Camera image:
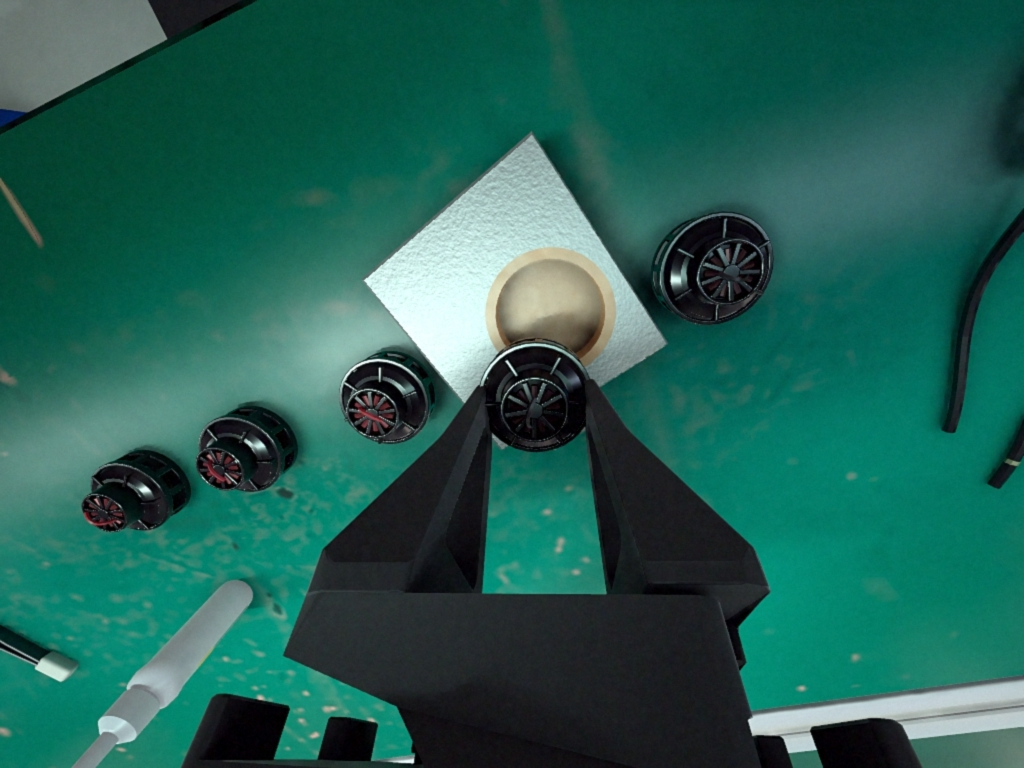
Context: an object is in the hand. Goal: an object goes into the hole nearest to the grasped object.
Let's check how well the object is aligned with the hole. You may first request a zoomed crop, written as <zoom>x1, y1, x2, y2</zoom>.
<zoom>280, 160, 640, 520</zoom>
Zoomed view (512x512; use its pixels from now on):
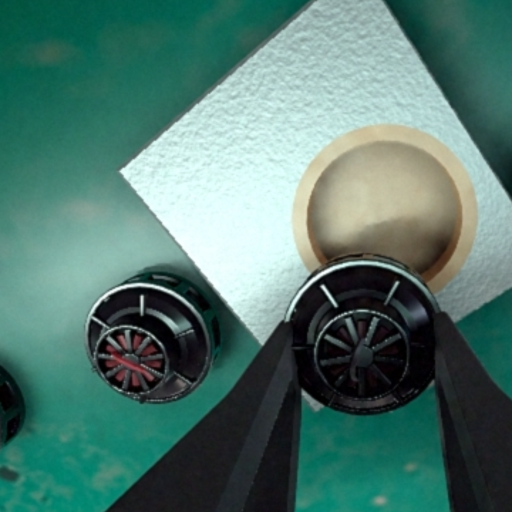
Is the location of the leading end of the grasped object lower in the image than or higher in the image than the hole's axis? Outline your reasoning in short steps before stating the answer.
Leading end at (363, 324), hole at (383, 221)
Gap along the axis ≈ 3.8 mm
Pushed straight in, it lands at (364, 320)
Its miss has a component of 98.5 px down in the image
Scale that way ≈ 3.74 px/mm
Offset = 98.5 / 3.74 = 26.3 mm
=> lower
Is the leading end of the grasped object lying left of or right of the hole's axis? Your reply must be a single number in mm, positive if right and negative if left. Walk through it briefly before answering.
Leading end at (363, 324), hole at (383, 221)
Gap along the axis ≈ 3.8 mm
Pushed straight in, it lands at (364, 320)
Its miss has a component of 17.0 px left
Scale that way ≈ 3.85 px/mm
Offset = 17.0 / 3.85 = 4.4 mm
=> -4.4
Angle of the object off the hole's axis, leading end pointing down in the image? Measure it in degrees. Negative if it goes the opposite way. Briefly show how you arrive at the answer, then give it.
Leading end at (363, 324)
30 mm back along its center line: (361, 362)
If it were straight, that would be at (361, 372)
The difference has a component of 9.6 px up in the image
At about 4.35 px/mm, that's 9.6 / 4.35 = 2.2 mm
Its tail end leans asin(2.2 / 30) = 4° that way, so its leading end points down in the image
=> +4
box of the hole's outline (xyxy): [306, 140, 462, 296]
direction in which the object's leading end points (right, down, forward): [0.07, -0.25, 0.96]
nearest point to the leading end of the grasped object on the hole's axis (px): (383, 224)
